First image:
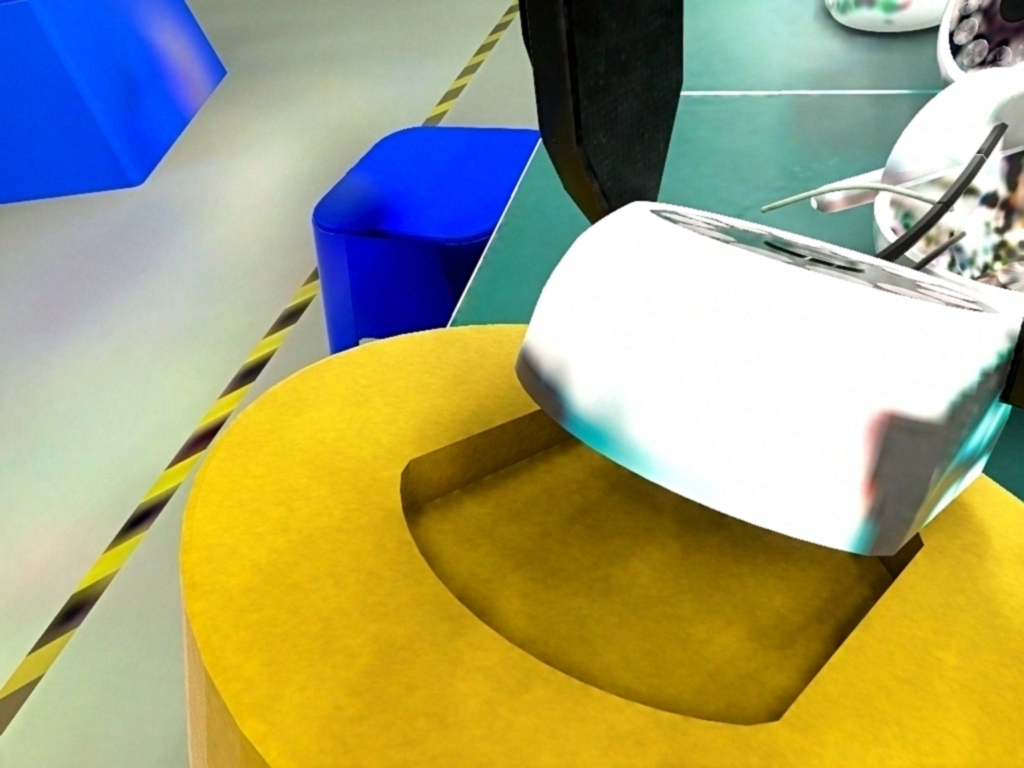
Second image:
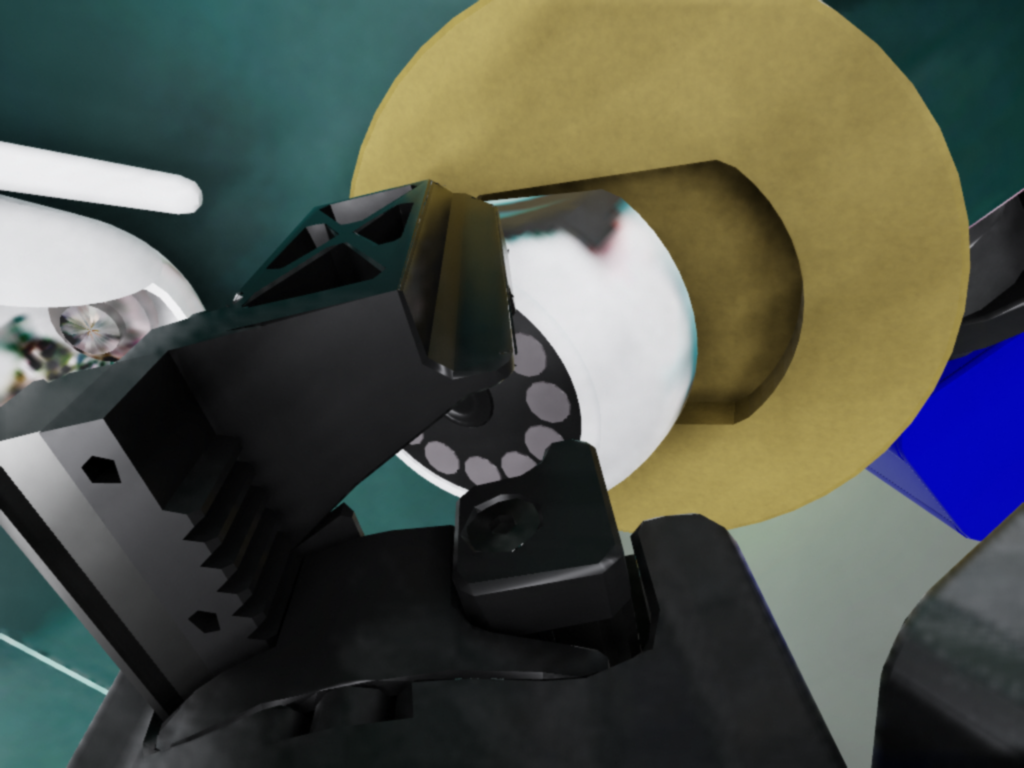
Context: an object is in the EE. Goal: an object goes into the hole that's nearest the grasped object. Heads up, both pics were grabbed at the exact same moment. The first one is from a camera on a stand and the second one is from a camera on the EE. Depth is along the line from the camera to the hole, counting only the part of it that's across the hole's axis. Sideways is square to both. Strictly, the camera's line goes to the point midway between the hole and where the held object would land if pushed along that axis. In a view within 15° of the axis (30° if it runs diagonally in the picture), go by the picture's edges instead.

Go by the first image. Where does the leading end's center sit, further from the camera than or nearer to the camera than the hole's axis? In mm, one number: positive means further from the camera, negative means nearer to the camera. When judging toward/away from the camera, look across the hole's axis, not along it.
17.1
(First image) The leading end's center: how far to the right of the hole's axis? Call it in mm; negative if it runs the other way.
8.7
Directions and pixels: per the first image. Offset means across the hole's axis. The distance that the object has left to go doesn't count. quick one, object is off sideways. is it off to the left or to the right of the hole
to the right
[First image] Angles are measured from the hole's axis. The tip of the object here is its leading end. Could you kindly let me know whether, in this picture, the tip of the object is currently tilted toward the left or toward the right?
The tip is tilted toward the left.
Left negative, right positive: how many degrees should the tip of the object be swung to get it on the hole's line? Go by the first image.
3°
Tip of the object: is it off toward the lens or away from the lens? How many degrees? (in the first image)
Toward the lens, 8°
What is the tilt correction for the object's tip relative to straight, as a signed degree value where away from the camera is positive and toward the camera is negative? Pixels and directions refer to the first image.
+8°
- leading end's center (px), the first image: [750, 423]
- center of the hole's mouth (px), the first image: [667, 502]
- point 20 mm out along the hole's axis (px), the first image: [700, 390]
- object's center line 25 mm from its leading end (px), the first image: [804, 280]
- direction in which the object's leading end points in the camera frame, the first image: [-0.24, 0.91, 0.33]
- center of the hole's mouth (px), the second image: [610, 313]
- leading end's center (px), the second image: [521, 329]
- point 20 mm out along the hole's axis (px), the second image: [591, 354]
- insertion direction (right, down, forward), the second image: [0.32, -0.52, 0.79]
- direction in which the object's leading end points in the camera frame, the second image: [0.45, -0.52, 0.72]
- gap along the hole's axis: 9.2 mm
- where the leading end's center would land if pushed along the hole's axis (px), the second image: [533, 312]
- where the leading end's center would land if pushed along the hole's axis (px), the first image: [735, 469]
